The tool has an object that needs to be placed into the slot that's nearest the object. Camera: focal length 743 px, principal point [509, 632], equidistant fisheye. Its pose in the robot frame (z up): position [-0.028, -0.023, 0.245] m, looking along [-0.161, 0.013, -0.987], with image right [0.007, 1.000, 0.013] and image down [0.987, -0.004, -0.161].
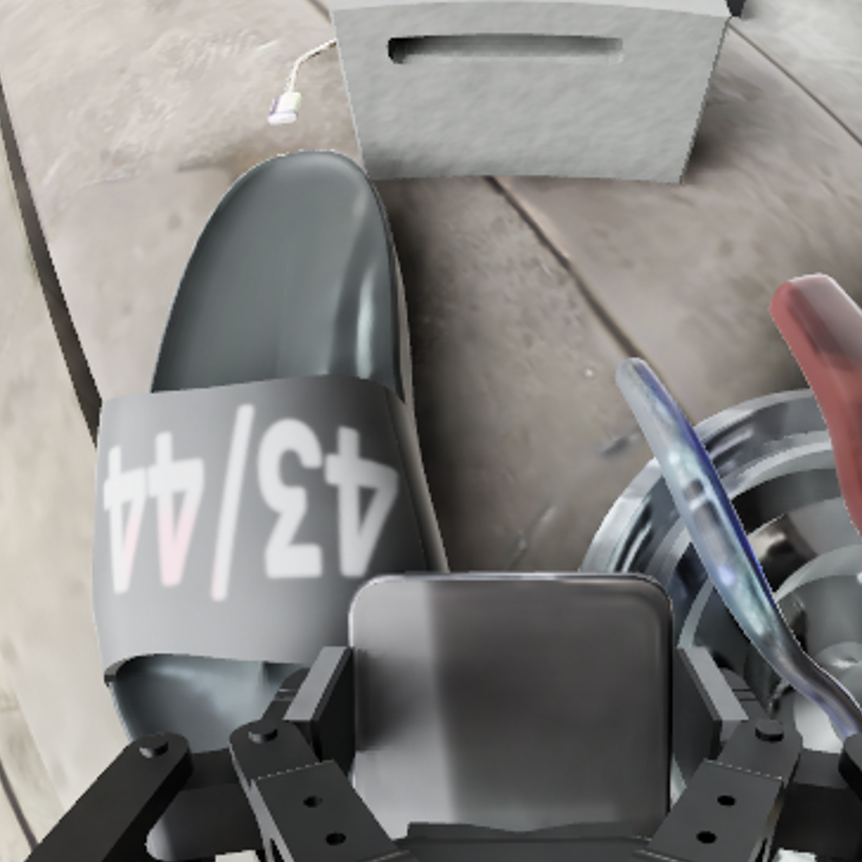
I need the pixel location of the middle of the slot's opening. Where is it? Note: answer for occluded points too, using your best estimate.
[506, 48]

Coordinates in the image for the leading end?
[510, 572]

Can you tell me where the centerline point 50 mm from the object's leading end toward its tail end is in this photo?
[511, 798]

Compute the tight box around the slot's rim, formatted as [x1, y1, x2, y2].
[388, 33, 626, 64]

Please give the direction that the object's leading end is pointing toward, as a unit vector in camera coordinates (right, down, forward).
[0.00, -1.00, 0.00]

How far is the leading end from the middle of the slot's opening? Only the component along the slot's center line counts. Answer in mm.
171.6 mm

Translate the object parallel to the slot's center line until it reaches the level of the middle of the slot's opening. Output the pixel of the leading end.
[506, 63]

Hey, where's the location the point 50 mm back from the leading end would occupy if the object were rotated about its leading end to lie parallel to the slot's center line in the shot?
[511, 803]

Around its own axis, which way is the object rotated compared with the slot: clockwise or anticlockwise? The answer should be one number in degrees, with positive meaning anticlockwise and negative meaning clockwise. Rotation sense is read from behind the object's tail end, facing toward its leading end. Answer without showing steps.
0.3

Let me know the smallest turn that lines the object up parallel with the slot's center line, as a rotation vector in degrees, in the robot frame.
[0, -9, 0]

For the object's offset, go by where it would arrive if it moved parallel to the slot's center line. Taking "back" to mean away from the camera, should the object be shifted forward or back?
forward

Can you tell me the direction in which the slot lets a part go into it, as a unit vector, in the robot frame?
[-1.00, 0.00, 0.00]

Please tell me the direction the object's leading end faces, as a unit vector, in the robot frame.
[-0.99, 0.00, 0.16]

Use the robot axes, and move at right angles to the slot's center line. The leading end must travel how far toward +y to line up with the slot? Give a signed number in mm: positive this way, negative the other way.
0.0

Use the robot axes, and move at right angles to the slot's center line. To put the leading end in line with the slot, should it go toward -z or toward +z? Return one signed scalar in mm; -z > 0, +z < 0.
-6.9

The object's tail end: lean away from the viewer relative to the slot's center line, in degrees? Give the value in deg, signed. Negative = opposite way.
9.1

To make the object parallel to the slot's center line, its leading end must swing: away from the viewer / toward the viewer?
Away
